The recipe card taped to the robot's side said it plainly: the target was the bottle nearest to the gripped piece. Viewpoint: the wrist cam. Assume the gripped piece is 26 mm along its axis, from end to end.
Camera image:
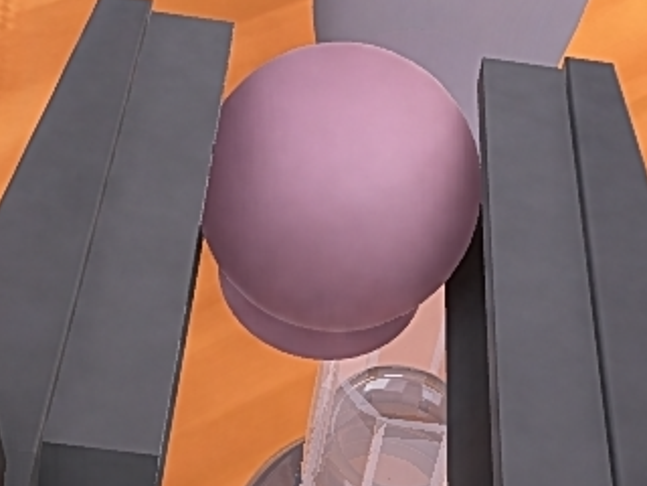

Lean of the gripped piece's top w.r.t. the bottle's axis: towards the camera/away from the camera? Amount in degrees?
towards, 1 degree
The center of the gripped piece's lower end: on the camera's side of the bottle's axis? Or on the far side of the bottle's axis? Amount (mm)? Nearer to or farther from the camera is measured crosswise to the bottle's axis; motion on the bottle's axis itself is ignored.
far side, 2.9 mm
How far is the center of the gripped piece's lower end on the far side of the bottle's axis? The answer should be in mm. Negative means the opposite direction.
2.9
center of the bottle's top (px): [419, 353]
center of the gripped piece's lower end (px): [321, 274]
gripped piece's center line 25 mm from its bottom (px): [357, 94]
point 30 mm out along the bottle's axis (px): [472, 140]
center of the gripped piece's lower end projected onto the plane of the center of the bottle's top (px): [315, 303]
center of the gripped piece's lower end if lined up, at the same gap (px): [426, 323]
